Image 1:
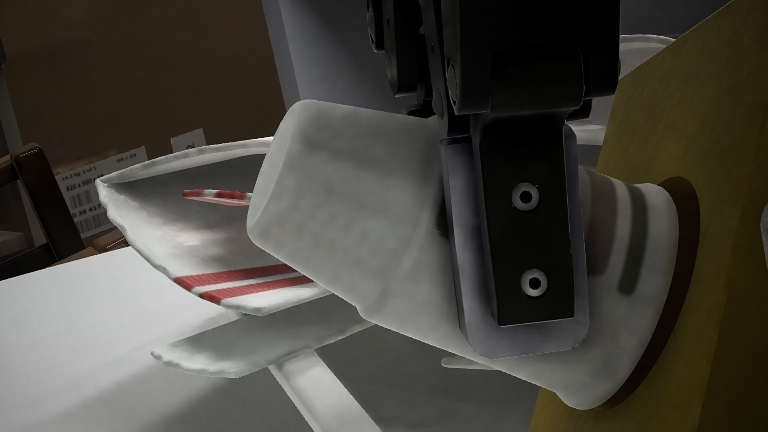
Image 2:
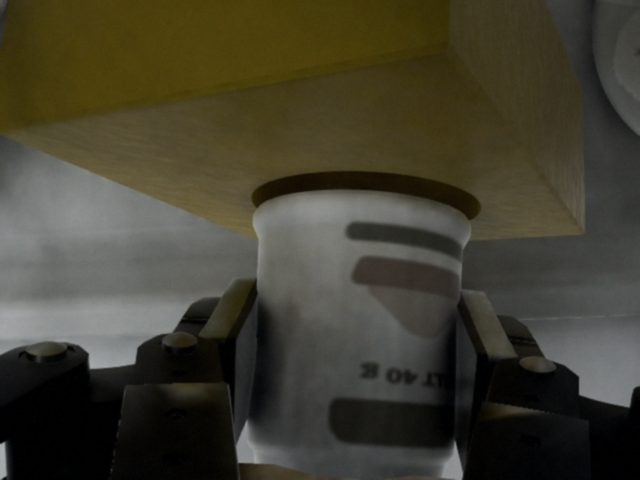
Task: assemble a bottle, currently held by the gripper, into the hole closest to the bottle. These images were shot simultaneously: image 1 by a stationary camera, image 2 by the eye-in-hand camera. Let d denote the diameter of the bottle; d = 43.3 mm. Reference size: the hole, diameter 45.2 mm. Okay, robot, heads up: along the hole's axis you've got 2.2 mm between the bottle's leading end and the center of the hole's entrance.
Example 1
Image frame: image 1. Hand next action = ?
Move the bottle 2.1 mm up in the image and 0.9 mm towards the camera. Then push it straight in.
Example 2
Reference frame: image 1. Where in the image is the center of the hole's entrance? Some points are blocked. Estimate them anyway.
(637, 292)
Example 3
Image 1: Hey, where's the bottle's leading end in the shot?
(621, 298)
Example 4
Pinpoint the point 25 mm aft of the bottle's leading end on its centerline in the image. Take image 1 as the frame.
(497, 252)
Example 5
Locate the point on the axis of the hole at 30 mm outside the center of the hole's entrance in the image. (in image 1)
(488, 237)
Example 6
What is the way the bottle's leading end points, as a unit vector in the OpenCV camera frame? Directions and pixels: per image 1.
[0.92, 0.34, 0.21]
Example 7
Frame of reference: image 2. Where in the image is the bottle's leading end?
(361, 220)
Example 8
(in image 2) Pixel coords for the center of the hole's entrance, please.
(364, 207)
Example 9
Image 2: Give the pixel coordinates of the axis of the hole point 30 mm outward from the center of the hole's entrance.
(357, 359)
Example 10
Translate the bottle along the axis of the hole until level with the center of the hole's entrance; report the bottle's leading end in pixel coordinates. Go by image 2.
(361, 210)
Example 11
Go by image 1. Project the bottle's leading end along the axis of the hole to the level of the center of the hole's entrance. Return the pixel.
(631, 302)
